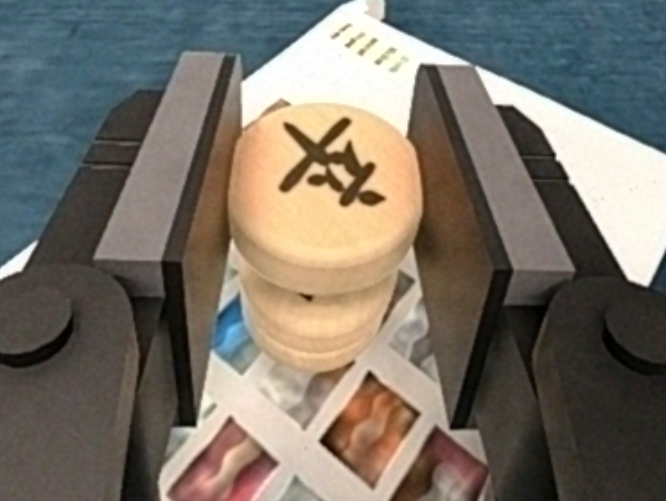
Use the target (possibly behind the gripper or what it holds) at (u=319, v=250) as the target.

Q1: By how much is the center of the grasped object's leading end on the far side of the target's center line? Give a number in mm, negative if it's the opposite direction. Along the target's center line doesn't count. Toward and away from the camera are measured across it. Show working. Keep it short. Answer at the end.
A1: Leading end at (322, 213), target at (319, 250)
Gap along the axis ≈ 15.8 mm
Pushed straight on, it lands at (316, 267)
Its miss has a component of 16.6 px towards the camera
Scale that way ≈ 5.92 px/mm
Offset = 16.6 / 5.92 = 2.8 mm
Answer: -2.8

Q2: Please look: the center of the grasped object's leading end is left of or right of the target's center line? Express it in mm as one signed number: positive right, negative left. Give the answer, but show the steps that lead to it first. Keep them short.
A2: Leading end at (322, 213), target at (319, 250)
Gap along the axis ≈ 15.8 mm
Pushed straight on, it lands at (316, 267)
Its miss has a component of 1.7 px left
Scale that way ≈ 6.41 px/mm
Offset = 1.7 / 6.41 = 0.3 mm
Answer: -0.3

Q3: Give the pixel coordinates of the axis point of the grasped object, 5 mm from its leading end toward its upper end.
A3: (324, 190)

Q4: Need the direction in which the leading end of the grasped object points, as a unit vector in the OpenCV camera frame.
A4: [-0.08, 0.72, 0.69]

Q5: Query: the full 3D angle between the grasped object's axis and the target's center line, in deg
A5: 4
